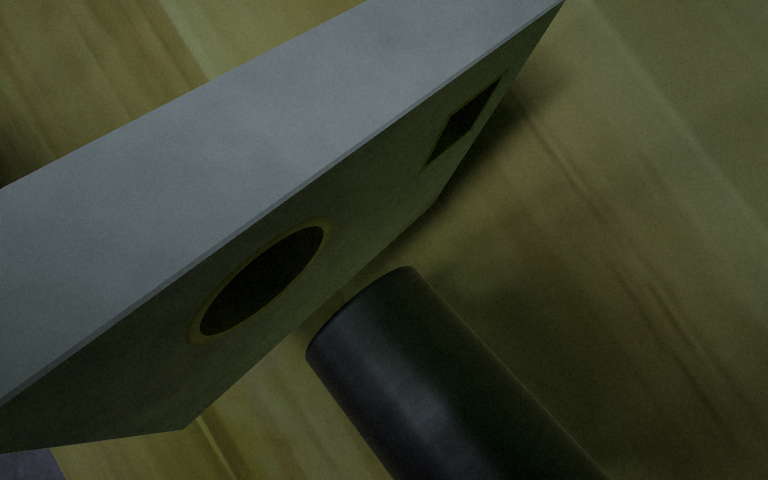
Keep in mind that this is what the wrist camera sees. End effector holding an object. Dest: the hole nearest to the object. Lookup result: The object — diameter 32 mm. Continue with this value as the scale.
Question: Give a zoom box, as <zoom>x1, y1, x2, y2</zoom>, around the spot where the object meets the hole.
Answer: <zoom>50, 50, 480, 480</zoom>
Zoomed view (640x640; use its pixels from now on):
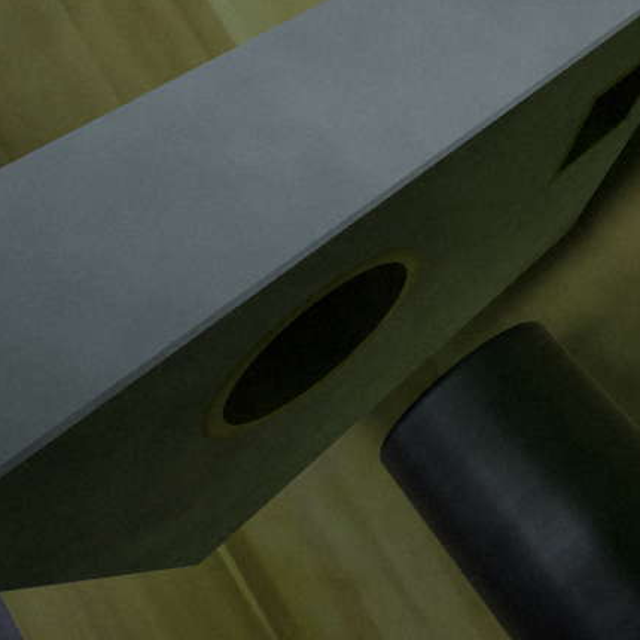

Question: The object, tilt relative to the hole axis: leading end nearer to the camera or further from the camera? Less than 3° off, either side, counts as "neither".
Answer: further

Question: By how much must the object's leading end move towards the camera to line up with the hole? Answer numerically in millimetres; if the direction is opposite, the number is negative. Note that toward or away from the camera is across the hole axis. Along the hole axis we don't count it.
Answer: 5.9

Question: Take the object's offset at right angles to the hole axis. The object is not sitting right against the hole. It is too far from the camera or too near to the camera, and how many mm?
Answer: Too far from the camera, by 5.9 mm.
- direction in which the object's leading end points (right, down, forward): [-0.64, -0.70, 0.32]
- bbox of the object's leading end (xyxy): [376, 318, 541, 460]
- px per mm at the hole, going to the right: 7.1
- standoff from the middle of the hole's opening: 18.9 mm
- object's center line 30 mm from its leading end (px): x=599, y=554
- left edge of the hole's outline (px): x=233, y=425
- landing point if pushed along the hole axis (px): x=380, y=305
